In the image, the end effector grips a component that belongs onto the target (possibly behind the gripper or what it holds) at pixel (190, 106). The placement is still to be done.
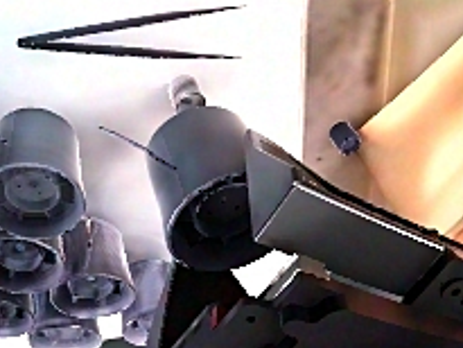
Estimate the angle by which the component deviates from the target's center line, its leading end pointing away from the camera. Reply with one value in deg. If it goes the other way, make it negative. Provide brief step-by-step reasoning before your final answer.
Leading end at (199, 153)
50 mm back along its center line: (237, 226)
If it were straight, that would be at (231, 232)
The difference has a component of 3.6 px towards the camera
At about 1.5 px/mm, that's 3.6 / 1.5 = 2.4 mm
Its rear end leans asin(2.4 / 50) = 3° that way, so its leading end points away from the camera
=> +3
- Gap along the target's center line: 39.9 mm
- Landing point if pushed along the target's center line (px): (181, 105)
